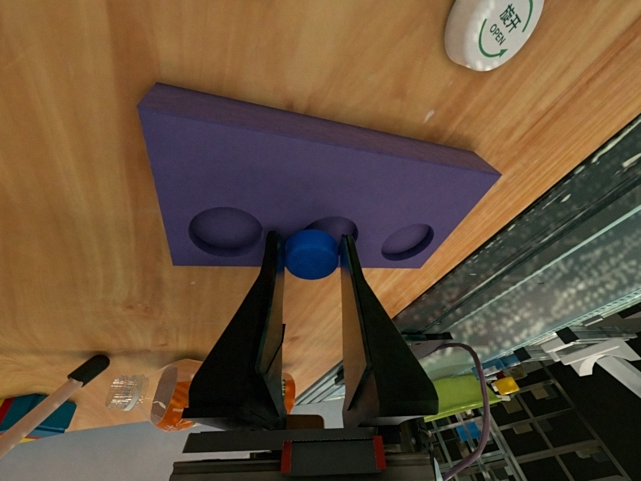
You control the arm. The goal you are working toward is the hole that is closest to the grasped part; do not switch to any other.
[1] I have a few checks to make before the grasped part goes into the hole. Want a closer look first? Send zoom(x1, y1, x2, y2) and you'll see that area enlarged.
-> zoom(230, 180, 400, 350)
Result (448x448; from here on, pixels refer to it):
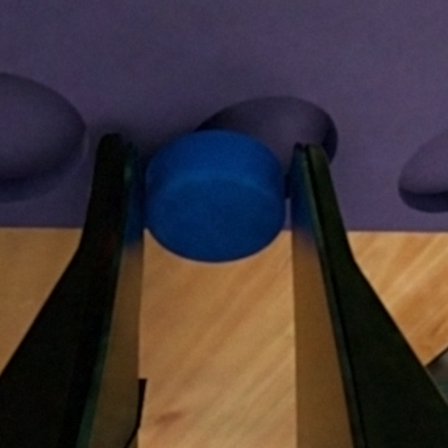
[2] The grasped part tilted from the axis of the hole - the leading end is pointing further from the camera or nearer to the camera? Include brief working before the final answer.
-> Leading end at (215,181)
10 mm back along its center line: (215,215)
If it were straight, that would be at (223,217)
The difference has a component of 2.7 px nearer to the camera
At about 2.88 px/mm, that's 2.7 / 2.88 = 0.9 mm
Its rear end leans asin(0.9 / 10) = 5° that way, so its leading end points further from the camera
=> Further
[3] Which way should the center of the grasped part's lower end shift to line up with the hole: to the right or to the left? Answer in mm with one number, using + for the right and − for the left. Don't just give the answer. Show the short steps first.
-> Leading end at (215,181), hole at (260,157)
Gap along the axis ≈ 3.4 mm
Pushed straight in, it lands at (212,170)
Its miss has a component of 49.1 px to the left
Scale that way ≈ 4.45 px/mm
Offset = 49.1 / 4.45 = 11.0 mm
=> 11.0
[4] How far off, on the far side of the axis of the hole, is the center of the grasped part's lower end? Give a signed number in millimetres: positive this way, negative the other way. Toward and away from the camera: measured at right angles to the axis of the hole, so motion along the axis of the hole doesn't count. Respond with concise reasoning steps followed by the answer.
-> Leading end at (215,181), hole at (260,157)
Gap along the axis ≈ 3.4 mm
Pushed straight in, it lands at (212,170)
Its miss has a component of 0.9 px further from the camera
Scale that way ≈ 2.94 px/mm
Offset = 0.9 / 2.94 = 0.3 mm
=> 0.3
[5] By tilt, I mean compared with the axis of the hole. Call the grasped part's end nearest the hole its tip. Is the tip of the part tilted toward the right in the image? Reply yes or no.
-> yes
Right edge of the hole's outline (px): (338,136)
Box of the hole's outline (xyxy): [179, 95, 337, 208]
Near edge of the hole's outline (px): (247,99)
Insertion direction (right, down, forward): [-0.19, -0.72, 0.66]
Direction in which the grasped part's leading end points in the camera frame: [-0.03, -0.69, 0.73]
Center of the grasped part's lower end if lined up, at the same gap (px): (263,168)
